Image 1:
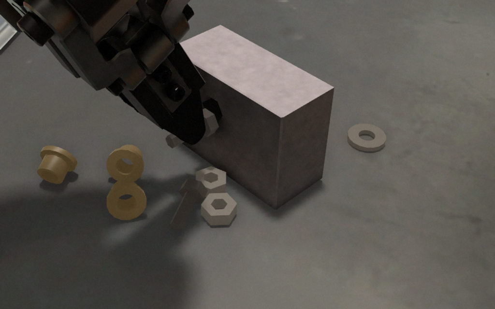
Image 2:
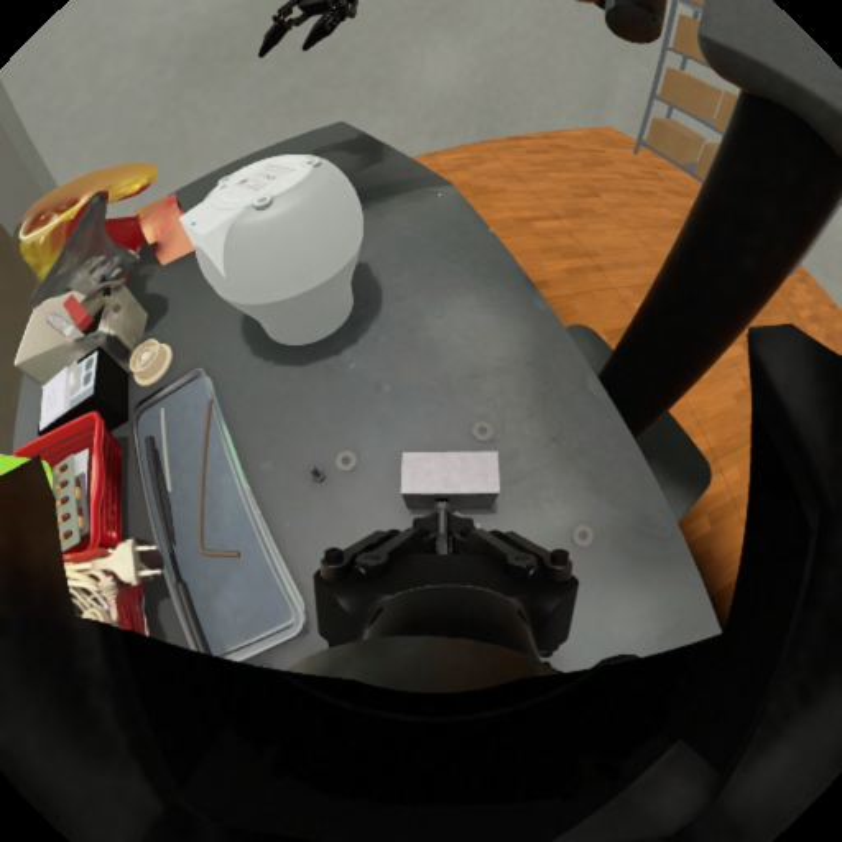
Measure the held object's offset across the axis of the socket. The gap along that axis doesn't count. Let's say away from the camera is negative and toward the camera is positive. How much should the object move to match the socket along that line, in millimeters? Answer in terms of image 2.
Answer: +4.6 mm
